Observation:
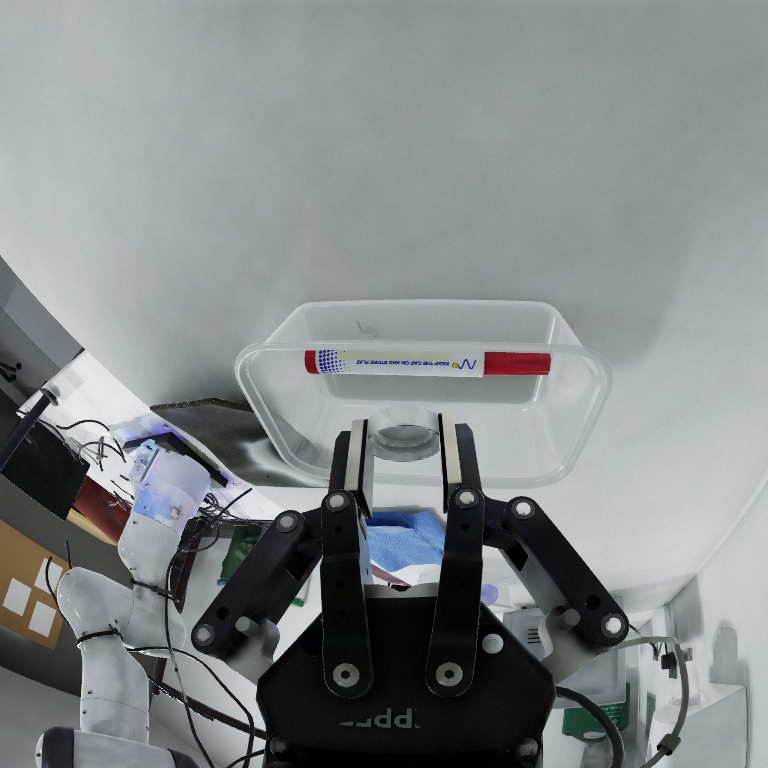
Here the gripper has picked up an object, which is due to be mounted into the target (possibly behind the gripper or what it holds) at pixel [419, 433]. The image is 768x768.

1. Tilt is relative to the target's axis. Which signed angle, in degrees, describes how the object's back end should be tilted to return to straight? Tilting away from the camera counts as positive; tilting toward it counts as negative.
-4°
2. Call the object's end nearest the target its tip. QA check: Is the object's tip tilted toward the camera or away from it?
The tip is tilted 4° toward the camera.
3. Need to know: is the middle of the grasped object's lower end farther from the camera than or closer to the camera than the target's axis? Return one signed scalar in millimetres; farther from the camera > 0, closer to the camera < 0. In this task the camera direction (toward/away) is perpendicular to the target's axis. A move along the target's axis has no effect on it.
-22
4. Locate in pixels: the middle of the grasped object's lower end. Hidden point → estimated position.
(404,424)
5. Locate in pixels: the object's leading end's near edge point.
(406,403)
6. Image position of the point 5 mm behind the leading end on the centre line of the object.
(404,435)
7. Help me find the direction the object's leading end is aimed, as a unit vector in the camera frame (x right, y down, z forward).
[0.01, -0.79, 0.61]
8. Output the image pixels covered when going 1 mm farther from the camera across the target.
1.2
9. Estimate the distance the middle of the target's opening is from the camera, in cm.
18.7 cm
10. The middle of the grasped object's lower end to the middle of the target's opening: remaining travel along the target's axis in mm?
12 mm
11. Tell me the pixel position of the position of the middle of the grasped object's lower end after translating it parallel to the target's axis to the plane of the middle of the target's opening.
(406,403)
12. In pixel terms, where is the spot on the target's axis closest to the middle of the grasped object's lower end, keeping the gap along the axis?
(417,454)
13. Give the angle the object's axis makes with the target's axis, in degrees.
9°
